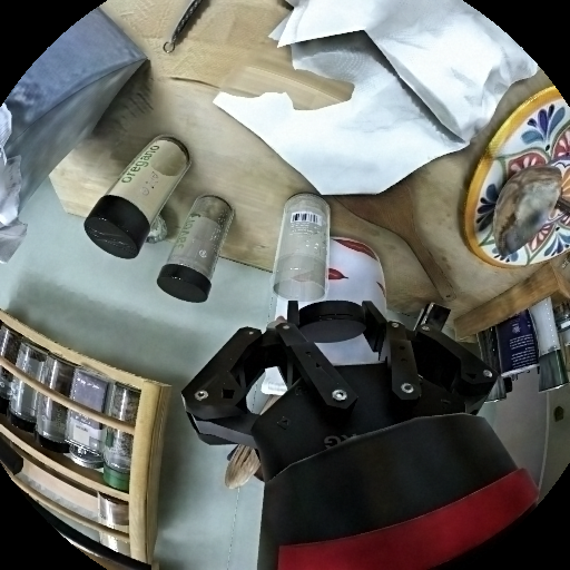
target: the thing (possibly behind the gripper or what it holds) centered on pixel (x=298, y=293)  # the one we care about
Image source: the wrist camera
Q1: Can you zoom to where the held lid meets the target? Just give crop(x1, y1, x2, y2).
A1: crop(200, 200, 430, 430)
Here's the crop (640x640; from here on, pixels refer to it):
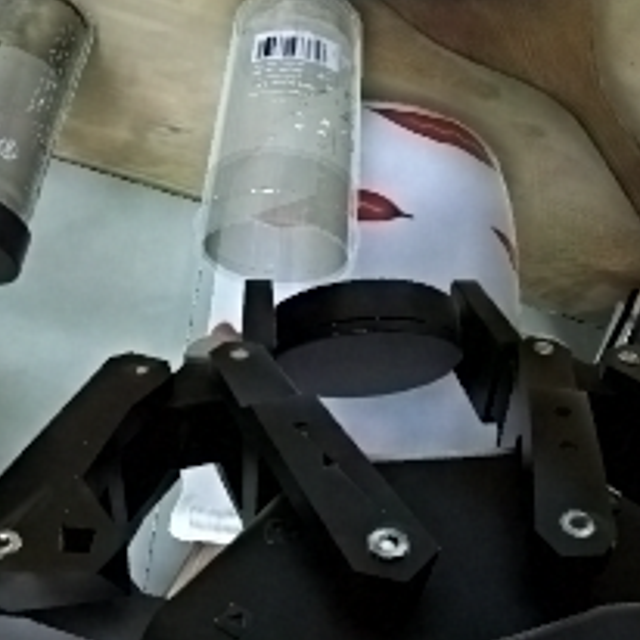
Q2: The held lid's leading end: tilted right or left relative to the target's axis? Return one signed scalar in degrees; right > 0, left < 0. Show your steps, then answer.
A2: Leading end at [361, 323]
10 mm back along its center line: [363, 358]
If it were straight, that would be at [359, 359]
The difference has a component of 4.5 px right
At about 3.89 px/mm, that's 4.5 / 3.89 = 1.2 mm
Its tail end leans asin(1.2 / 10) = 7° that way, so its leading end points left
Answer: -7
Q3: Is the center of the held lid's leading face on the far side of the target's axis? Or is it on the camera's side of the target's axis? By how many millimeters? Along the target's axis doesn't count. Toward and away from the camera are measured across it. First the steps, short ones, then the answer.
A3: Leading end at [361, 323], target at [274, 258]
Gap along the axis ≈ 19.6 mm
Pushed straight on, it lands at [364, 256]
Its miss has a component of 9.1 px towards the camera
Scale that way ≈ 1.62 px/mm
Offset = 9.1 / 1.62 = 5.6 mm
Answer: 5.6 mm to the camera's side
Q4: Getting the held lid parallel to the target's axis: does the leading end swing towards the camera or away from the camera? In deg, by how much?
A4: 3° towards
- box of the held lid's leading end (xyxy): [263, 277, 457, 357]
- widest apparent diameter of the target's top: 163 px
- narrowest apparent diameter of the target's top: 73 px
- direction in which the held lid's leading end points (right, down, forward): [0.01, -0.85, 0.52]
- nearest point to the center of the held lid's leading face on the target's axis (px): [266, 323]
